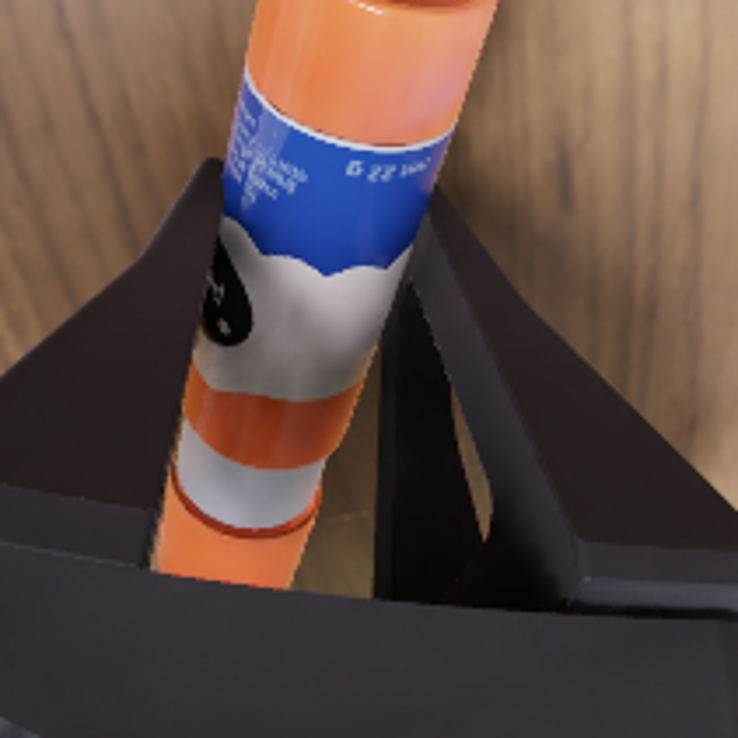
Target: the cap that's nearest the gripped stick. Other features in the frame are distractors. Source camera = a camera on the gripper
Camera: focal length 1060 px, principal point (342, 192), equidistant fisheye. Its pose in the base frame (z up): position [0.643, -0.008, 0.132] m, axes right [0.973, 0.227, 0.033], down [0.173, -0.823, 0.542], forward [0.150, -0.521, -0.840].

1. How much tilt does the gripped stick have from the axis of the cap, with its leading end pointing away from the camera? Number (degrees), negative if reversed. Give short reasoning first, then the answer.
Leading end at (247, 469)
50 mm back along its center line: (306, 255)
If it were straight, that would be at (308, 234)
The difference has a component of 19.1 px toward the camera
At about 4.06 px/mm, that's 19.1 / 4.06 = 4.7 mm
Its back end leans asin(4.7 / 50) = 5° that way, so its leading end points away from the camera
=> +5
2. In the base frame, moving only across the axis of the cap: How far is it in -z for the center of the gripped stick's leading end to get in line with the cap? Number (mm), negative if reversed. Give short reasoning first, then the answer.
Move right ≈ 0.4 mm, along [0.99, 0.00, 0.15]
Move away from the camera ≈ 4.3 mm, along [0.15, 0.00, -0.99]
z: 0.4 × 0.15 + 4.3 × -0.99 = -4.2 mm
=> +4.2
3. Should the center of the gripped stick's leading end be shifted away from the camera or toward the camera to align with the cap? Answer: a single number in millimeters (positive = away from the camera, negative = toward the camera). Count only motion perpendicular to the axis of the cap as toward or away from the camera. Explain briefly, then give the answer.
Leading end at (247, 469), cap at (247, 480)
Gap along the axis ≈ 7.2 mm
Pushed straight in, it lands at (240, 496)
Its miss has a component of 17.9 px toward the camera
Scale that way ≈ 4.17 px/mm
Offset = 17.9 / 4.17 = 4.3 mm
=> +4.3
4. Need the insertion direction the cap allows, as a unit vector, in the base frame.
[0.00, -1.00, 0.00]
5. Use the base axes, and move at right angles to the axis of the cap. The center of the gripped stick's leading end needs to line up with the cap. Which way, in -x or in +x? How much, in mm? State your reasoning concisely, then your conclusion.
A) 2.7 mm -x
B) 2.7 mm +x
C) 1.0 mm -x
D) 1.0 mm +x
Move right ≈ 0.4 mm, along [0.99, 0.00, 0.15]
Move away from the camera ≈ 4.3 mm, along [0.15, 0.00, -0.99]
x: 0.4 × 0.99 + 4.3 × 0.15 = 1.0 mm
=> D
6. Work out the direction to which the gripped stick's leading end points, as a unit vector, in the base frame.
[0.01, -1.00, -0.09]
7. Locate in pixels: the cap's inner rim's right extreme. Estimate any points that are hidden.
(316, 497)
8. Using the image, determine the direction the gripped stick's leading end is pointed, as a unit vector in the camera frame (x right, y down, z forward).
[-0.22, 0.77, 0.60]
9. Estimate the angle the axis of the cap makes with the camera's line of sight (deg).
42°
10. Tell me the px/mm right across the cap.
5.6
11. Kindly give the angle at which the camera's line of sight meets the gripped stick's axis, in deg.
37°
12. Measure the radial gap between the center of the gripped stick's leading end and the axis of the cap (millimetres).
4.3 mm
